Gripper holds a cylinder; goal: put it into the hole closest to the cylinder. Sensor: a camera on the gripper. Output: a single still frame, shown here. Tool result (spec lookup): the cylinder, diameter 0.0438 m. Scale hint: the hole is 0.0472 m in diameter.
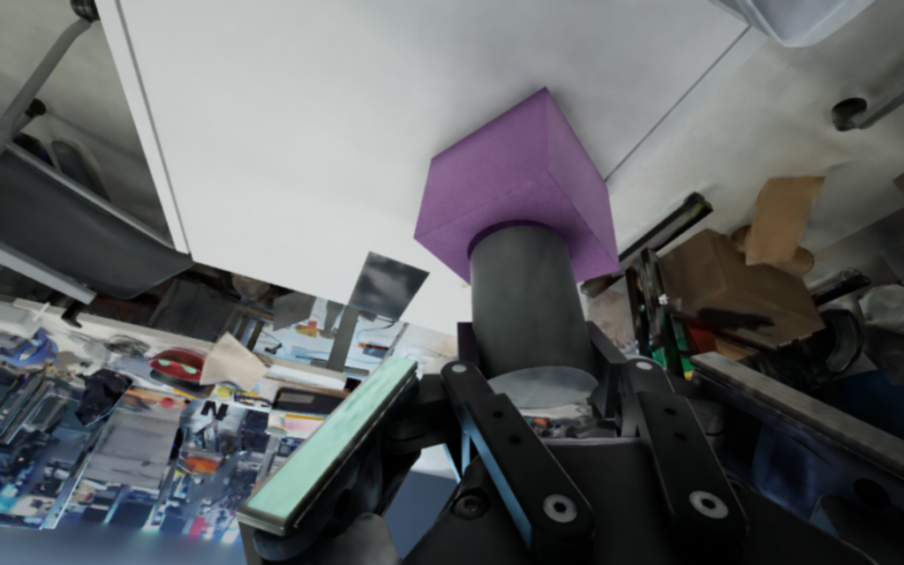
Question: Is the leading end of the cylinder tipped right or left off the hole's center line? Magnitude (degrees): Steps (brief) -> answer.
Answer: Leading end at (518, 257)
50 mm back along its center line: (532, 359)
If it were straight, that would be at (515, 359)
The difference has a component of 17.0 px right
At about 2.67 px/mm, that's 17.0 / 2.67 = 6.4 mm
Its tail end leans asin(6.4 / 50) = 7° that way, so its leading end points left
Answer: 7 degrees left
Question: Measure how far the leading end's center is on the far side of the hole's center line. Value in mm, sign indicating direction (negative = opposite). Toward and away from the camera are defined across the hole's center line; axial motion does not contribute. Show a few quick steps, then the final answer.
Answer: Leading end at (518, 257), hole at (518, 255)
Gap along the axis ≈ 3.4 mm
Pushed straight in, it lands at (518, 252)
Its miss has a component of 3.9 px toward the camera
Scale that way ≈ 1.39 px/mm
Offset = 3.9 / 1.39 = 2.8 mm
Answer: -2.8
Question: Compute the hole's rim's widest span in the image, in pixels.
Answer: 105
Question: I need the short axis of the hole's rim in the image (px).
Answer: 65
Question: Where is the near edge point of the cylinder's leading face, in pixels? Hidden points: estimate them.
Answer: (519, 224)
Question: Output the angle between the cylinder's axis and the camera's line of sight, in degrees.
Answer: 51
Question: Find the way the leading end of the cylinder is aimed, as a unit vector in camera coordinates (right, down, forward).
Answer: [-0.01, -0.81, 0.58]
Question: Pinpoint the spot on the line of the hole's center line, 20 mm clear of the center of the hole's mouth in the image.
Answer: (517, 291)
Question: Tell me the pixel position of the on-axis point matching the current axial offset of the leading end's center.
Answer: (518, 261)
